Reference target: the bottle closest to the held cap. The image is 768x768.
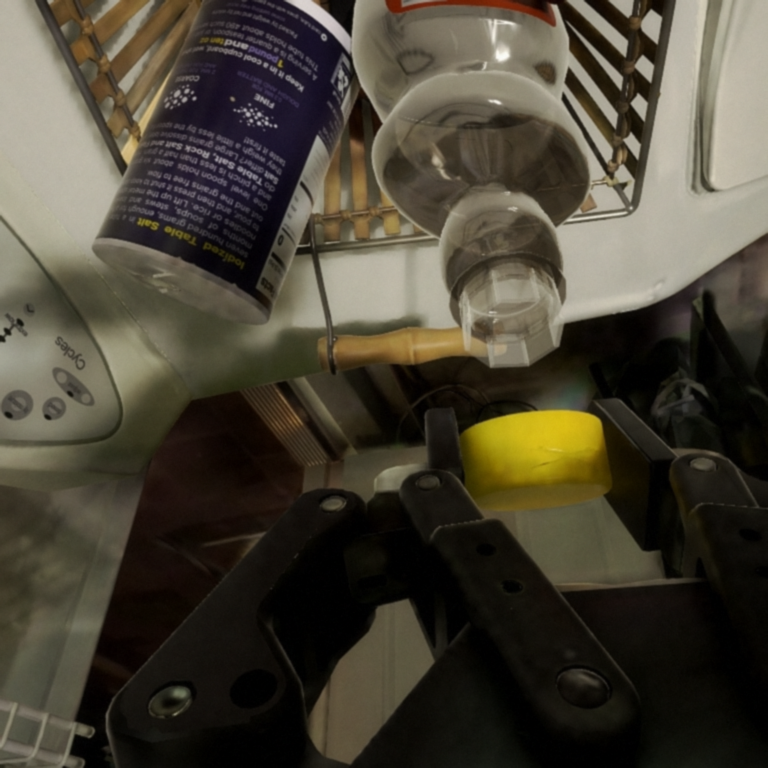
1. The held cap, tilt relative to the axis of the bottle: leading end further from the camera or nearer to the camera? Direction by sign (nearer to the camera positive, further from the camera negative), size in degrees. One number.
+20

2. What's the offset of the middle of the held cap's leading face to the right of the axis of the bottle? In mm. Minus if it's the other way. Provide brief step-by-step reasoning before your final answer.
Leading end at (528,432), bottle at (513,335)
Gap along the axis ≈ 35.7 mm
Pushed straight on, it lands at (510,329)
Its miss has a component of 2.2 px to the left
Scale that way ≈ 3.63 px/mm
Offset = 2.2 / 3.63 = 0.6 mm
=> -0.6

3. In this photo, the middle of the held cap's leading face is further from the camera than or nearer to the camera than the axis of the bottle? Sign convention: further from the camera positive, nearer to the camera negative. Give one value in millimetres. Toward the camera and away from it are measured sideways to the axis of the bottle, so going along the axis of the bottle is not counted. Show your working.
Leading end at (528,432), bottle at (513,335)
Gap along the axis ≈ 35.7 mm
Pushed straight on, it lands at (510,329)
Its miss has a component of 5.9 px nearer to the camera
Scale that way ≈ 2.49 px/mm
Offset = 5.9 / 2.49 = 2.4 mm
=> -2.4
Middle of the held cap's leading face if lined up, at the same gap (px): (531,437)
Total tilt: 20°
